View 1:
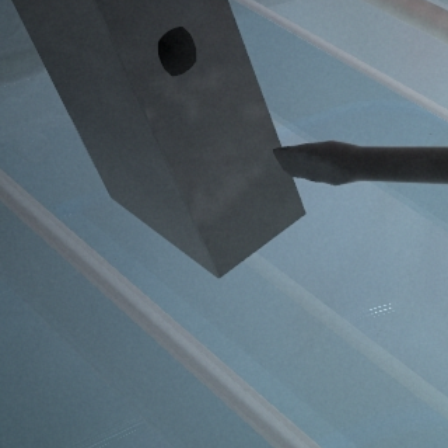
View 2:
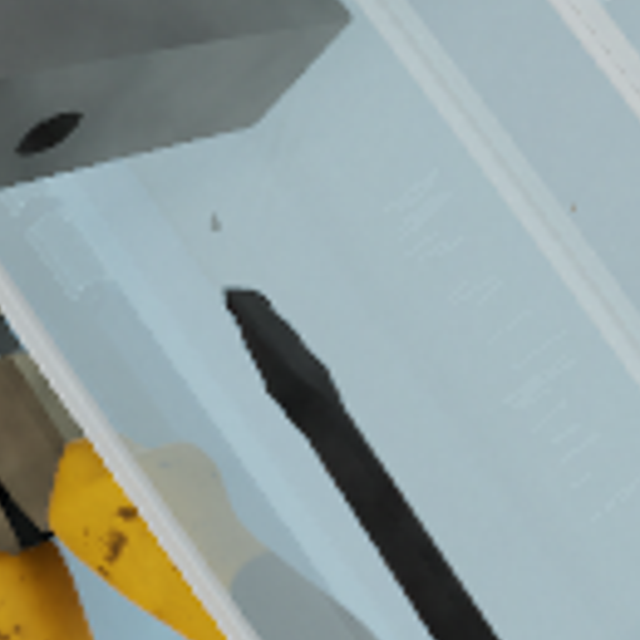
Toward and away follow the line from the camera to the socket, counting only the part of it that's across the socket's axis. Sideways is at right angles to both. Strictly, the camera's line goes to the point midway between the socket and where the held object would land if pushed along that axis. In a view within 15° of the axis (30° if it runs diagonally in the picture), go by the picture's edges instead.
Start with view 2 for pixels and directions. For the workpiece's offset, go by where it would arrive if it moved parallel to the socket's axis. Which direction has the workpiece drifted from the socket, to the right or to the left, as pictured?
It has drifted to the right.
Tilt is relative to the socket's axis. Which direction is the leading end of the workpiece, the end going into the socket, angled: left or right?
right
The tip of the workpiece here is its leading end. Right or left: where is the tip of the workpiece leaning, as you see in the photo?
right
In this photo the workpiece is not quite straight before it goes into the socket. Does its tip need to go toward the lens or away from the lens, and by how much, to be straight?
Toward the lens, 22°
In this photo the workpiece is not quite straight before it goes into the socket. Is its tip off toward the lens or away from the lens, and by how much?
Away from the lens, 22°
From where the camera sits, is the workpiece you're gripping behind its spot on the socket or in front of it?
Behind
